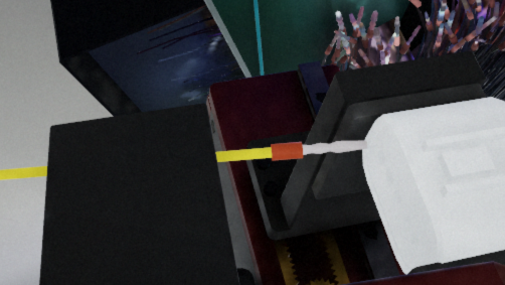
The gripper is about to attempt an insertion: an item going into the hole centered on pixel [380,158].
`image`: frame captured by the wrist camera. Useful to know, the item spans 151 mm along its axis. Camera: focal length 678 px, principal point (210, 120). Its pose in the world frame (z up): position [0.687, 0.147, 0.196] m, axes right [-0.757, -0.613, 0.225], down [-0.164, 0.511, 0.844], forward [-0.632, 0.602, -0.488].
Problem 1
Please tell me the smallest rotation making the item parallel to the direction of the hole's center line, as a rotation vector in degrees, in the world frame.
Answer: [5, -8, -9]
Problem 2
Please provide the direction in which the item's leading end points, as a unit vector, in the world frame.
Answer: [-0.72, -0.67, 0.17]
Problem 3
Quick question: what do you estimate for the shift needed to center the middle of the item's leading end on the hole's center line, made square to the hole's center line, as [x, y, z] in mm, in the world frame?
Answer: [0.1, -0.1, 3.3]
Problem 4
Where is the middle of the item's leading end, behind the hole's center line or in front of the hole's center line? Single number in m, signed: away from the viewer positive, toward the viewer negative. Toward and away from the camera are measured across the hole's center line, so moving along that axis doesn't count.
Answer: 0.0015
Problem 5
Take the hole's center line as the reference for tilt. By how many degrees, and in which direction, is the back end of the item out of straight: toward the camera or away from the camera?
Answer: 12°, away from the camera
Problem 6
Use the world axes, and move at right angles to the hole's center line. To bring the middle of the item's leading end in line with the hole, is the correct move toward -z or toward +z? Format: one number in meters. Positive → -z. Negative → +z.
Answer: -0.0033
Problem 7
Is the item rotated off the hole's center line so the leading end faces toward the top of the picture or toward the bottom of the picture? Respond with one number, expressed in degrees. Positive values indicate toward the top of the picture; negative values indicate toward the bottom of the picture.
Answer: -5
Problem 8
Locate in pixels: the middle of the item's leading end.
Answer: (366, 144)
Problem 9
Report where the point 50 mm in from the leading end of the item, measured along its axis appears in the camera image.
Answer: (99, 166)
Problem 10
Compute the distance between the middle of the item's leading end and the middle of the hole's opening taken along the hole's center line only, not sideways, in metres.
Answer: 0.0015 m
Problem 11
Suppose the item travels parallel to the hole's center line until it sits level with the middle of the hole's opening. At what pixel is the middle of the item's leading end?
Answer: (373, 143)
